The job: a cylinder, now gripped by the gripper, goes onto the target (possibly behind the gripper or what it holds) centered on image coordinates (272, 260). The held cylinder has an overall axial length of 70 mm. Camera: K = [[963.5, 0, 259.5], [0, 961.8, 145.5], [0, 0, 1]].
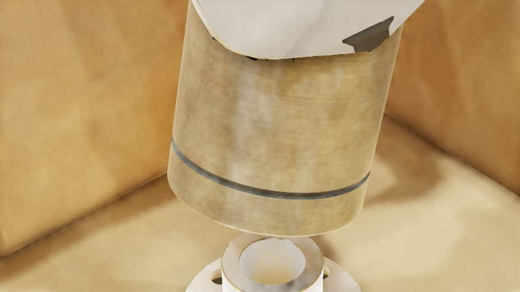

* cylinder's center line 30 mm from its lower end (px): x=283, y=80
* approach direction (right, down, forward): [0.02, 0.79, 0.61]
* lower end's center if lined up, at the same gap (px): x=271, y=185

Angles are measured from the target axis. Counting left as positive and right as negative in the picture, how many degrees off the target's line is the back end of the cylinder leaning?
-9.8°

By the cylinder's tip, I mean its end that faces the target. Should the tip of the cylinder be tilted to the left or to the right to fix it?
The tip should be tilted to the right.
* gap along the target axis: 27.1 mm
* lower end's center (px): x=265, y=186
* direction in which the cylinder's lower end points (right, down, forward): [-0.15, 0.89, 0.42]
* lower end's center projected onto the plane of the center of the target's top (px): x=266, y=261

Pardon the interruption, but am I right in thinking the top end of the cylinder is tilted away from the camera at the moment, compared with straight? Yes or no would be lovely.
Yes

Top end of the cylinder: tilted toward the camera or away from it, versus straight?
Away
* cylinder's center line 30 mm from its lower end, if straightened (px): x=263, y=90
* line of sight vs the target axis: 45.7°
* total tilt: 15.6°
